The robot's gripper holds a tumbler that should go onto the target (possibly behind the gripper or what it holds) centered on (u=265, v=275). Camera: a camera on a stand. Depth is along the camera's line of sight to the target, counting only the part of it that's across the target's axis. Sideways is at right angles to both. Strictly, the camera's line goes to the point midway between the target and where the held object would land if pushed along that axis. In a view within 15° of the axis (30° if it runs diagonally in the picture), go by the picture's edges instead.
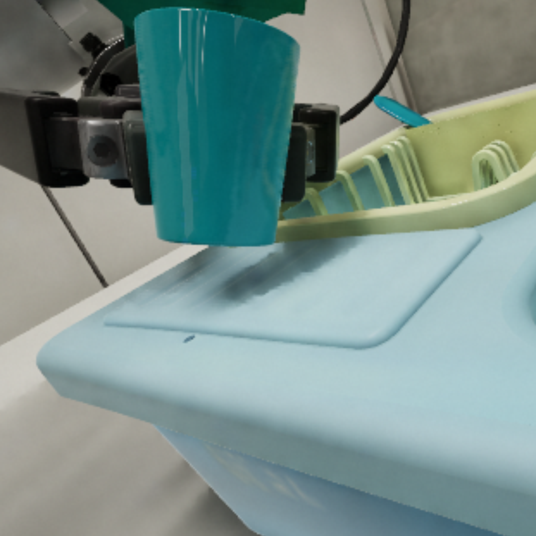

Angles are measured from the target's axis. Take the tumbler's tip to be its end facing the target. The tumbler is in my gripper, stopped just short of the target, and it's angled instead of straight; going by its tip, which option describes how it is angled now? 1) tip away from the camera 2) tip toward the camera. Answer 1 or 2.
2

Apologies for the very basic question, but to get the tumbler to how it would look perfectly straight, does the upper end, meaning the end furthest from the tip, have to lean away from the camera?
No

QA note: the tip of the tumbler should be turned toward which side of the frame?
Right

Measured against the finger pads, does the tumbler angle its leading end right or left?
left

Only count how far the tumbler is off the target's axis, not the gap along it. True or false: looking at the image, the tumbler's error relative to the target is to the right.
False

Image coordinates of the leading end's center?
(217, 241)

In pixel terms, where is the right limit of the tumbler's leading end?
(274, 244)

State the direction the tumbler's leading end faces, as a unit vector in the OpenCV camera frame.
[-0.07, 0.99, 0.14]

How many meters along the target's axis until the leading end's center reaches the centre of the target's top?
0.015 m

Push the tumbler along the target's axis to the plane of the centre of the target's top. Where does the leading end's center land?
(240, 287)
